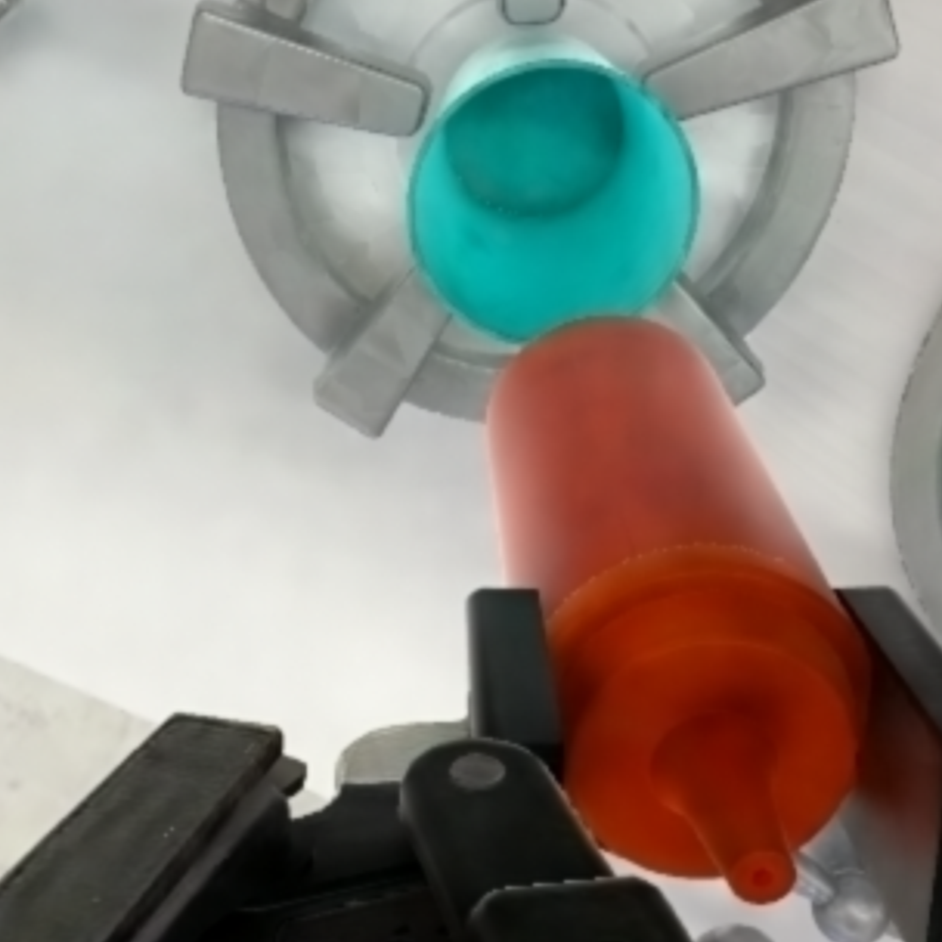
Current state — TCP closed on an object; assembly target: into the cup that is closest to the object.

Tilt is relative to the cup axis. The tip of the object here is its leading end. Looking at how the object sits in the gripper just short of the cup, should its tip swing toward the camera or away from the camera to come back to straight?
Its tip should swing 1.6° away from the camera.
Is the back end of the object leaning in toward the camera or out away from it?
away
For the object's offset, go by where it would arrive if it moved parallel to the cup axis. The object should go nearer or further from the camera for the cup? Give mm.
Nearer, 22.1 mm.
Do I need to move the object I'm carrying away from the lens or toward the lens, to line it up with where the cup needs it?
I need to move it toward the lens.
